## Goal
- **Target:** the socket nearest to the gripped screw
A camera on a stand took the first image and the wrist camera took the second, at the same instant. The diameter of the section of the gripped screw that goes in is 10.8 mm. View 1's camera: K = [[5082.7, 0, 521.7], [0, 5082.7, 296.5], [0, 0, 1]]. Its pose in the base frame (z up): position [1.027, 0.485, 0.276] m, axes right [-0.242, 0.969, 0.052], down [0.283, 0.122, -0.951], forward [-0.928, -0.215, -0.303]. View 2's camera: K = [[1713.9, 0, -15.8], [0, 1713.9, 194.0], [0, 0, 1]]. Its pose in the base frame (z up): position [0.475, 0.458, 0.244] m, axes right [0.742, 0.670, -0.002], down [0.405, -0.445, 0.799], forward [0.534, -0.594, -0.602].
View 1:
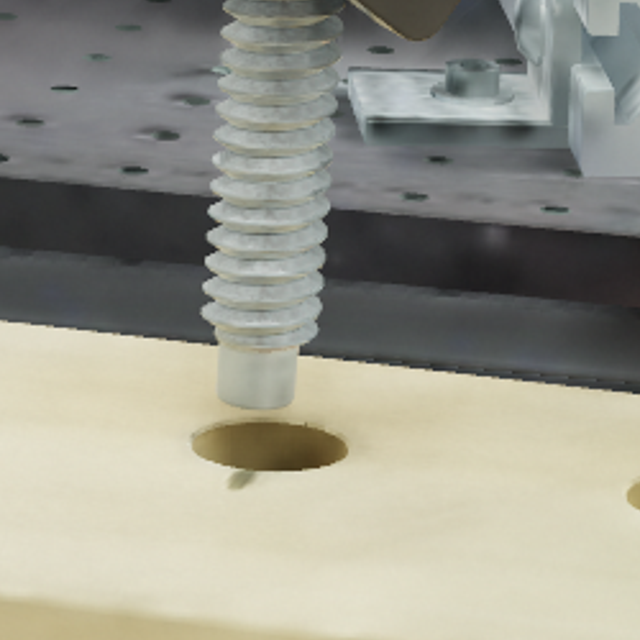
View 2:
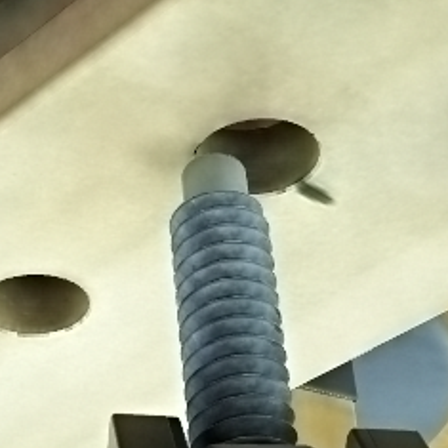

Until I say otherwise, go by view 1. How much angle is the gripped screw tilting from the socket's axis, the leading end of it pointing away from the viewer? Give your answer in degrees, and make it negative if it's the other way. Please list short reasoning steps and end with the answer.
Leading end at x=254, y=400
30 mm back along its center line: x=278, y=87
If it were straight, that would be at x=266, y=87
The difference has a component of 1.1 px away from the viewer
At about 2.94 px/mm, that's 1.1 / 2.94 = 0.4 mm
Its back end leans asin(0.4 / 30) = 1° that way, so its leading end points toward the viewer
So: -1
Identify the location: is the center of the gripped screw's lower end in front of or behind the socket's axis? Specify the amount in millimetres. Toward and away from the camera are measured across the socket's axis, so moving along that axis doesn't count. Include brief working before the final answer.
View 1: leading end at x=254, y=400, socket at x=270, y=444
View 2: leading end at x=212, y=171, socket at x=257, y=159
Let g be the gap along the axis, d the offset away from view 1's camera, and s the offset to the right in view 1
s ≈ -1.6 mm
In view 1 it looks 4.1 mm out along the axis: 0.94 g + 0.33 d = 4.1
In view 2 it looks -5.1 mm across the axis (right is positive): -0.79 d + 0.61 s = -5.1
Solving: g = 2.5 mm, d = 5.2 mm
So: 5.2 mm behind
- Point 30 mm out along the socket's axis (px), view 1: x=282, y=130
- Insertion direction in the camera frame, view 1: [-0.05, 0.95, 0.30]
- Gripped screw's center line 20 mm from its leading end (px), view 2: x=228, y=314
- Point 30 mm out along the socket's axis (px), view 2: x=283, y=383
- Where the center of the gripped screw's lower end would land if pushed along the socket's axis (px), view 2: x=211, y=154
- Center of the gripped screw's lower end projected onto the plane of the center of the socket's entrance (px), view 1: x=253, y=425
